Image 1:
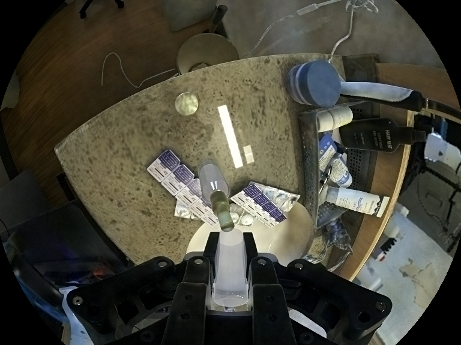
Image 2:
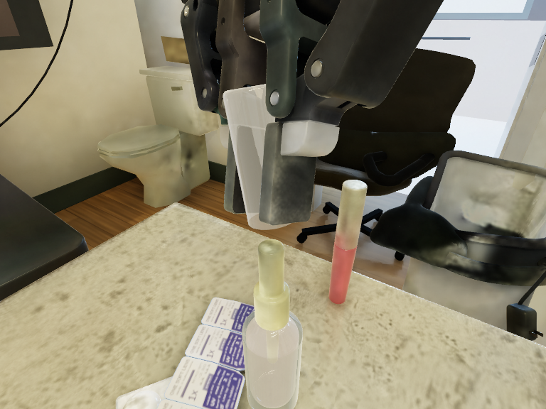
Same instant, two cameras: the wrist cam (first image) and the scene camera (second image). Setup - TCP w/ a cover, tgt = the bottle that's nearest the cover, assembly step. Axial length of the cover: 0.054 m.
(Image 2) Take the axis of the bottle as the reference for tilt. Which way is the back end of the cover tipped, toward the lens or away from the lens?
Away from the lens
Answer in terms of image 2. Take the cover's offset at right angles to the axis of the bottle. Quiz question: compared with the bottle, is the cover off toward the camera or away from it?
Away from it
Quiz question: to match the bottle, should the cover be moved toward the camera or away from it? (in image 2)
Toward it
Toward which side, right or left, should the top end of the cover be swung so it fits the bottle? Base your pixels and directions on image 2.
right
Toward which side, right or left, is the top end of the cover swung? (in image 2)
left
